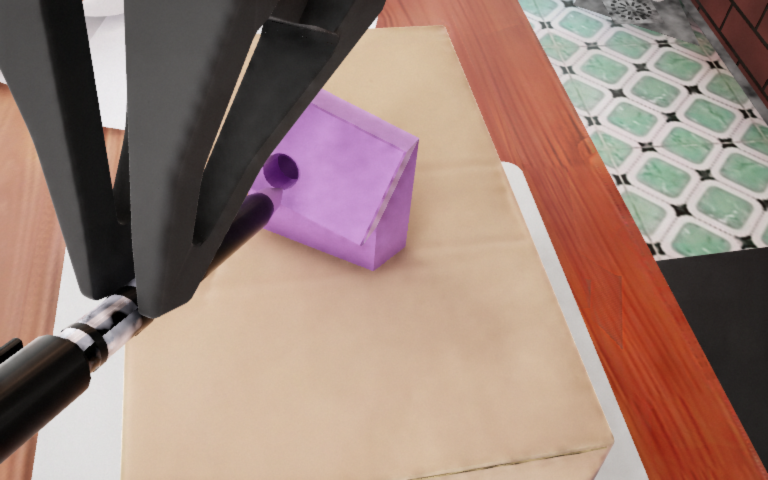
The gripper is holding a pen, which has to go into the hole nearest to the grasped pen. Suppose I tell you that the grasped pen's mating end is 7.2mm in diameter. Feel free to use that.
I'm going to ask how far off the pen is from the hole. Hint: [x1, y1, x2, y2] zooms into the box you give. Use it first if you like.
[210, 110, 340, 240]
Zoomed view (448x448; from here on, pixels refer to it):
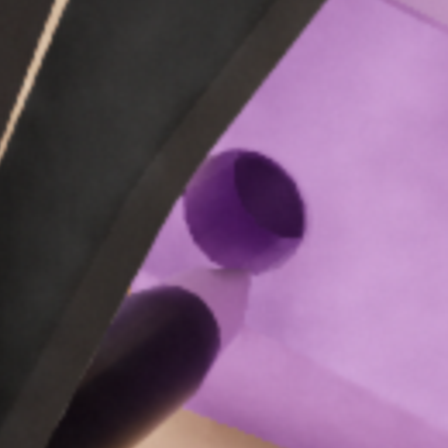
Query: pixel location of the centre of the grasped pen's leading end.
(251, 270)
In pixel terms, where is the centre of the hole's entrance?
(244, 212)
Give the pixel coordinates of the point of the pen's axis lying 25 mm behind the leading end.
(116, 378)
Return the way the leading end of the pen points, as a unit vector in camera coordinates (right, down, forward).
[0.28, -0.39, 0.88]
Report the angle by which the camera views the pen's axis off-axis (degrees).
31°
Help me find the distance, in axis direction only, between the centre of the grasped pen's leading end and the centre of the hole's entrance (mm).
0.2 mm
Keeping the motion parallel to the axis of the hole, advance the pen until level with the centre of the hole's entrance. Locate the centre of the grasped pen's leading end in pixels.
(252, 269)
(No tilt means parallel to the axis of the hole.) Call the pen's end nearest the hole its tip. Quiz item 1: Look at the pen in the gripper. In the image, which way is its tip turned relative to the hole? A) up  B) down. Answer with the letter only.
A
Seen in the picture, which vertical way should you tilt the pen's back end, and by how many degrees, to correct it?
Up, 3°
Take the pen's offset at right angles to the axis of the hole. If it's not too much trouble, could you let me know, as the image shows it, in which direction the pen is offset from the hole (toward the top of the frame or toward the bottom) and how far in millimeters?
Toward the bottom of the frame, 4.9 mm
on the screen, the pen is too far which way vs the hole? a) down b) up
a
